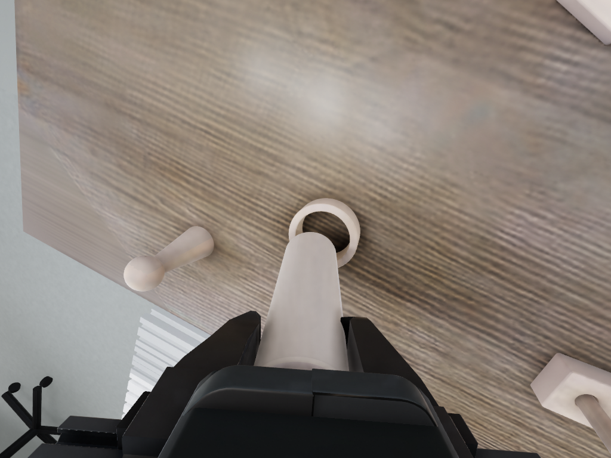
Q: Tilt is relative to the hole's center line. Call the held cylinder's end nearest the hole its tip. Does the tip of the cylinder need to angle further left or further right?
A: Further right

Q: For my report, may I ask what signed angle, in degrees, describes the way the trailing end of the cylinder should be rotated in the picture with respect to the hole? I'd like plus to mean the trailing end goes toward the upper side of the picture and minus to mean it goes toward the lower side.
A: +3°

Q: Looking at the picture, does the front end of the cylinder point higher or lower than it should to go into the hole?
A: higher

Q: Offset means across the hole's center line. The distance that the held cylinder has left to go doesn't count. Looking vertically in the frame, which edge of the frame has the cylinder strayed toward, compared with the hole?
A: The bottom edge

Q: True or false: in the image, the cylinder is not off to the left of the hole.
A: False
